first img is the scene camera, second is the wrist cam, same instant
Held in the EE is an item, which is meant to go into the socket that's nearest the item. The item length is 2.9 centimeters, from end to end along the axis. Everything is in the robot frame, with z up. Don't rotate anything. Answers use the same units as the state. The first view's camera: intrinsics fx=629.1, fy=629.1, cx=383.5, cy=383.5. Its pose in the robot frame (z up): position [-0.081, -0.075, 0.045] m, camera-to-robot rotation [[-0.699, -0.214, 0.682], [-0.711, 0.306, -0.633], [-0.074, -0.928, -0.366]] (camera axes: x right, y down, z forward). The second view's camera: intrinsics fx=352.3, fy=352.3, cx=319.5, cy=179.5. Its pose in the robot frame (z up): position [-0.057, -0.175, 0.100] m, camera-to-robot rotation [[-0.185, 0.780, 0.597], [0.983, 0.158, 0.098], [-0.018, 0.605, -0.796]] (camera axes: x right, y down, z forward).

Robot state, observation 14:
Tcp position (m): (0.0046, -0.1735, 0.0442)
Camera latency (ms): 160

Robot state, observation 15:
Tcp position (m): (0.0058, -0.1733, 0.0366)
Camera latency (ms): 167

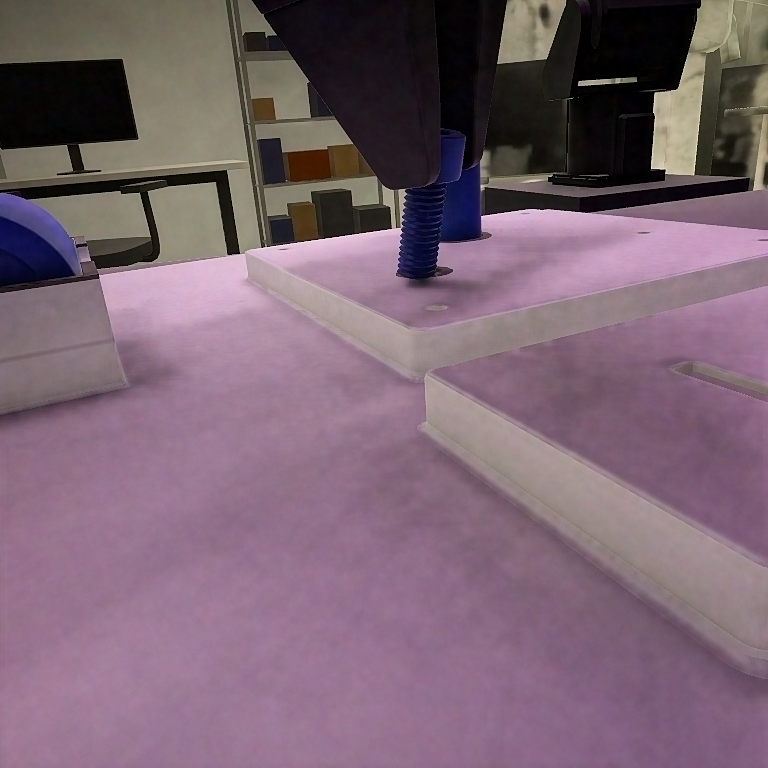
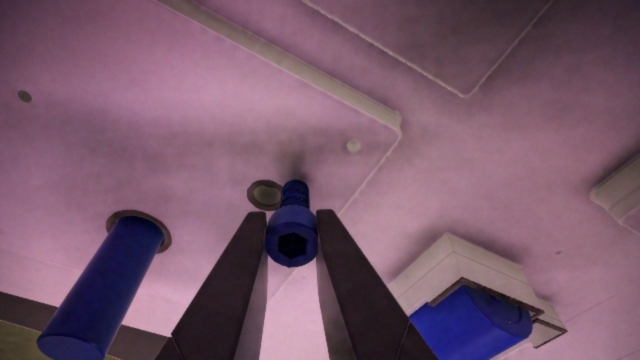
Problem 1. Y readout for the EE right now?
-0.1733 m
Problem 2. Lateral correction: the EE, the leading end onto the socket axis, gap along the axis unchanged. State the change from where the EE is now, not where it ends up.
(0.0054, -0.0084, 0.0000)
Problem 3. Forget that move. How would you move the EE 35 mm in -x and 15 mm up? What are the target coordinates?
(-0.0292, -0.1733, 0.0516)
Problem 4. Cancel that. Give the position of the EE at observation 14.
(0.0046, -0.1735, 0.0442)
